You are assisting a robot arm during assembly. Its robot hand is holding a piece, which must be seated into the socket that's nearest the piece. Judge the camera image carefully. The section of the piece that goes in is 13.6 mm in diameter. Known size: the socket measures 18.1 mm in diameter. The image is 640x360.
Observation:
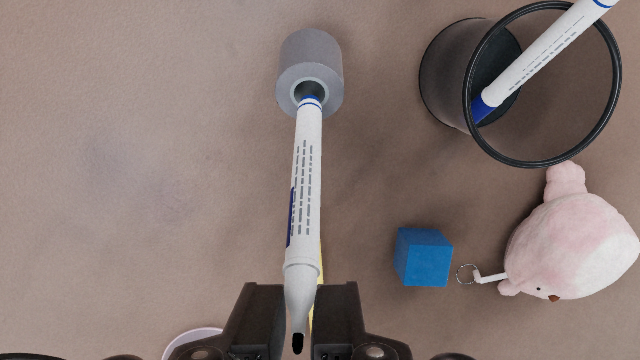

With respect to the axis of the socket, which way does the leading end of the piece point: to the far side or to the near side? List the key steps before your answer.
If it were straight, the piece would be seen about 35° from end-on
It's seen about 38° from end-on
Its rear end leans 38 - 35 = 3° to the far side, so its leading end points to the near side
So: near side
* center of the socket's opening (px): (309, 93)
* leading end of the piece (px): (309, 102)
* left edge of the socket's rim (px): (293, 93)
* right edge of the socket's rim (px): (325, 94)
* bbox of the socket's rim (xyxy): [293, 80, 325, 106]
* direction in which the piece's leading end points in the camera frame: [0.02, -0.74, 0.67]
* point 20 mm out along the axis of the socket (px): (309, 114)
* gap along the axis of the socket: 8.1 mm
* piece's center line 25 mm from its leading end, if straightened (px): (309, 130)
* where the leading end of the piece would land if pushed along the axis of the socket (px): (310, 94)
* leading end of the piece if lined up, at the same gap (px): (309, 102)
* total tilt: 3°
